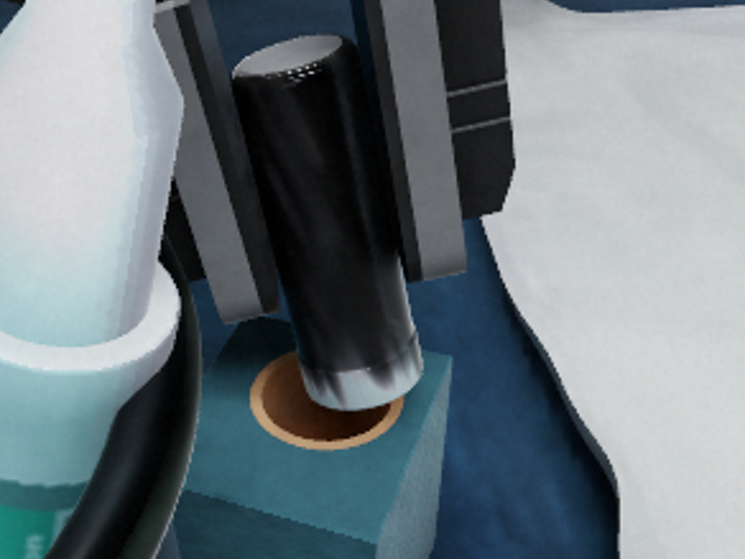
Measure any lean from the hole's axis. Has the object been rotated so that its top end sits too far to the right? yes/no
no
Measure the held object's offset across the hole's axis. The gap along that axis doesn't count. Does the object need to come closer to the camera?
No.
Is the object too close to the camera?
Yes.
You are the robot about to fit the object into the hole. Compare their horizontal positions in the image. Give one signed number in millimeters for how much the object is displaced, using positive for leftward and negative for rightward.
-5 mm
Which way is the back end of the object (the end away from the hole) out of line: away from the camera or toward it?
Away from the camera
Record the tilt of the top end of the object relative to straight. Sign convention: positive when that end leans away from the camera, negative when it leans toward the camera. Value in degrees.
8°
